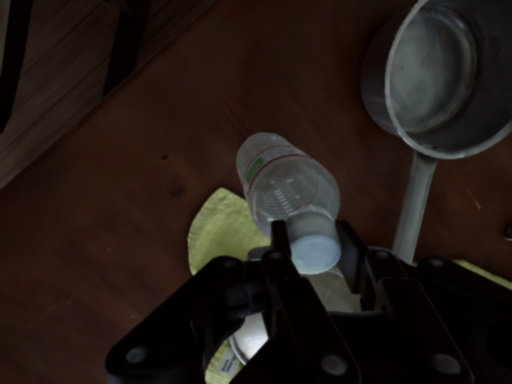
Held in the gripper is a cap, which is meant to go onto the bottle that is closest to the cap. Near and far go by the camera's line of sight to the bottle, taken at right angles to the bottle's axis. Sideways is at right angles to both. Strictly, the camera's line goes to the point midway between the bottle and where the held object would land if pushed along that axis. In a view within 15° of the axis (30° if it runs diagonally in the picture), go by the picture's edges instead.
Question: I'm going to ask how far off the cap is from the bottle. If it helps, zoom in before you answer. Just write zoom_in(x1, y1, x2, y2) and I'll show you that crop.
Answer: zoom_in(270, 190, 370, 290)
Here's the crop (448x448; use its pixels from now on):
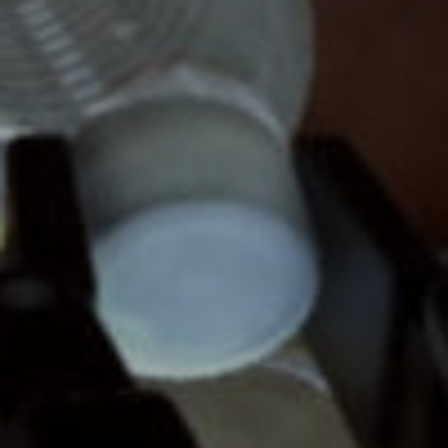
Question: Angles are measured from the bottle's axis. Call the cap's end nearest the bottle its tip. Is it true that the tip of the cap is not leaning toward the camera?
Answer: No
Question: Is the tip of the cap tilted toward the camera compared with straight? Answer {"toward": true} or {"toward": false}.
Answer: {"toward": true}
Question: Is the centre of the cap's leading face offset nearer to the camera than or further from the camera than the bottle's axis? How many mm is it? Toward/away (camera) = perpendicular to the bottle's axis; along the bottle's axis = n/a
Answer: 7.5 mm nearer
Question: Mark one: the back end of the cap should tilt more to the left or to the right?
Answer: right
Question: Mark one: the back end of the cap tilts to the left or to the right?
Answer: left
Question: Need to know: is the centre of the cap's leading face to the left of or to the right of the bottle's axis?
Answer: Left
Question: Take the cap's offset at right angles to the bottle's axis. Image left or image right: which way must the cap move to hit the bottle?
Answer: Image right
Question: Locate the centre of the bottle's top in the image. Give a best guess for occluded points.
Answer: (207, 187)
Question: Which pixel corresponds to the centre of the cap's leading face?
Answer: (167, 192)
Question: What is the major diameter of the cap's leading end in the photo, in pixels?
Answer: 251
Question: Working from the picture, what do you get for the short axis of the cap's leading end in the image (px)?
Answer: 185
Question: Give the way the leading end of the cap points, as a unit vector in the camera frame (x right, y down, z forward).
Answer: [-0.02, -0.56, 0.83]
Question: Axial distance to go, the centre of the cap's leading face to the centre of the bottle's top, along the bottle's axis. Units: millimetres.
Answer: 8.2 mm
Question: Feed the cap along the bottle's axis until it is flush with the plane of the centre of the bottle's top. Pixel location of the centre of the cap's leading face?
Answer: (149, 164)
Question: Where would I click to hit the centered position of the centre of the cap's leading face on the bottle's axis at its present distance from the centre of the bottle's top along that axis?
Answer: (228, 216)
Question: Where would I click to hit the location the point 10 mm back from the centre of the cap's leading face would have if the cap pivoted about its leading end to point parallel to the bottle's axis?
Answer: (193, 231)
